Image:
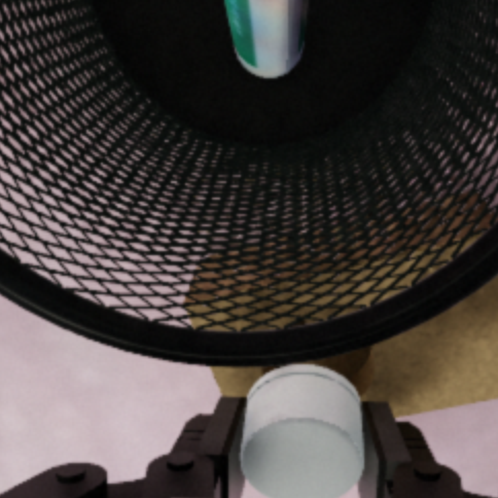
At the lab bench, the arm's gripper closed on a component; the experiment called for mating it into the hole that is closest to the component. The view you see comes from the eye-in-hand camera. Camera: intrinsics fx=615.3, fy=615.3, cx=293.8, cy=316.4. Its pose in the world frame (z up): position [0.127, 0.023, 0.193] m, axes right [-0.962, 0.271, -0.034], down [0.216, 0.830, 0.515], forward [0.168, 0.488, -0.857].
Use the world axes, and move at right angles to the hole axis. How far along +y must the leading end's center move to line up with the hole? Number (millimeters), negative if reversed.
-5

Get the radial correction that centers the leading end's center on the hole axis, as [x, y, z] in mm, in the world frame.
[-5.1, -4.5, 0.0]

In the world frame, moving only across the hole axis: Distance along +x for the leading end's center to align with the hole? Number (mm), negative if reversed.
-5

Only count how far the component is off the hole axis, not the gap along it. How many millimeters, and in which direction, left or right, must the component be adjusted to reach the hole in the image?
4 mm, right

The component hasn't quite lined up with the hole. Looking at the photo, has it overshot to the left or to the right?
It has overshot to the left.

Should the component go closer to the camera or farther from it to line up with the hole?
Closer

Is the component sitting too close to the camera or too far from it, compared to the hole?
Too far

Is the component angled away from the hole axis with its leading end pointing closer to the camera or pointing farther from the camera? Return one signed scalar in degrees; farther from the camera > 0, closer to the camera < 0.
-2

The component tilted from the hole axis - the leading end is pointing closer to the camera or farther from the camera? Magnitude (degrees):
2 degrees closer

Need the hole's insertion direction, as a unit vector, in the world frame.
[0.00, 0.00, -1.00]

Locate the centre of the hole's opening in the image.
(318,367)

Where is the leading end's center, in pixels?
(303,409)

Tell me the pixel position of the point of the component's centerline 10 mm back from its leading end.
(302,437)

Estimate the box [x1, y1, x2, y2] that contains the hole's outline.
[261, 319, 375, 411]

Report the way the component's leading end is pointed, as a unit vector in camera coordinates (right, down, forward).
[0.03, -0.55, 0.84]

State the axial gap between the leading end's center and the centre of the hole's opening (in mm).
11

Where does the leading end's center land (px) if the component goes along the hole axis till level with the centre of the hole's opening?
(304,384)

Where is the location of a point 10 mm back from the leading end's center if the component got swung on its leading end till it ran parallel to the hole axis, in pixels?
(302,436)

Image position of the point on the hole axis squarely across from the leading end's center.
(318,392)

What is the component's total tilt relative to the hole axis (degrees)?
2
